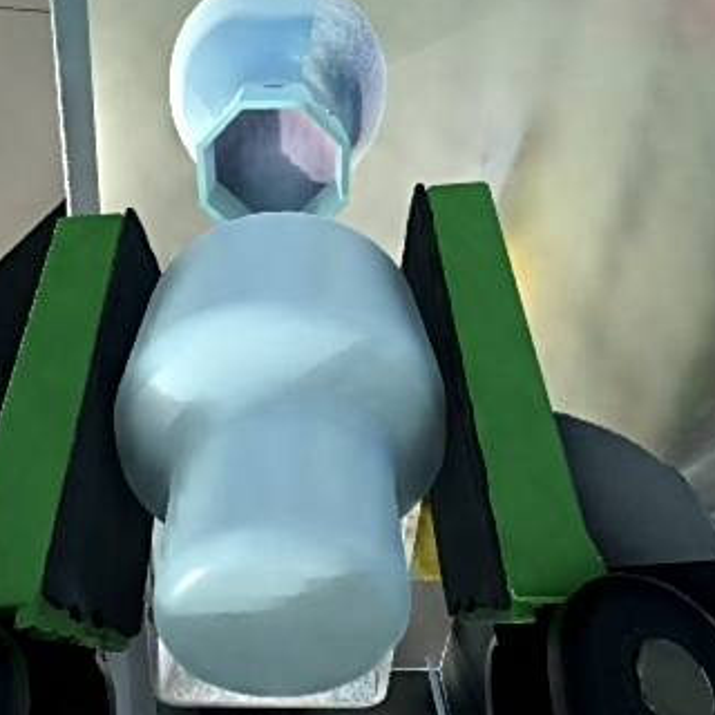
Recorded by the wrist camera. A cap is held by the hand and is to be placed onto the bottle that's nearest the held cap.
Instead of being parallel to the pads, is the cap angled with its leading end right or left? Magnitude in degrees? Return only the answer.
0°
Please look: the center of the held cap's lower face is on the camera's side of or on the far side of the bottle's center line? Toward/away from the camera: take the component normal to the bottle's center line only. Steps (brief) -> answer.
Leading end at (283, 326), bottle at (273, 176)
Gap along the axis ≈ 30.9 mm
Pushed straight on, it lands at (283, 230)
Its miss has a component of 53.1 px away from the camera
Scale that way ≈ 5.08 px/mm
Offset = 53.1 / 5.08 = 10.5 mm
Answer: Far side
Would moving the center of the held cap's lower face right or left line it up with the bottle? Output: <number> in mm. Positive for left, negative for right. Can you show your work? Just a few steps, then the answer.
Leading end at (283, 326), bottle at (273, 176)
Gap along the axis ≈ 30.9 mm
Pushed straight on, it lands at (283, 230)
Its miss has a component of 11.4 px right
Scale that way ≈ 5.47 px/mm
Offset = 11.4 / 5.47 = 2.1 mm
Answer: +2.1
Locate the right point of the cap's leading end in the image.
(412, 328)
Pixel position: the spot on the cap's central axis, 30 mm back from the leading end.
(283, 549)
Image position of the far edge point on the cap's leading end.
(279, 425)
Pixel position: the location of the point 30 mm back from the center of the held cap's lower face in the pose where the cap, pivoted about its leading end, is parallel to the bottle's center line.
(282, 543)
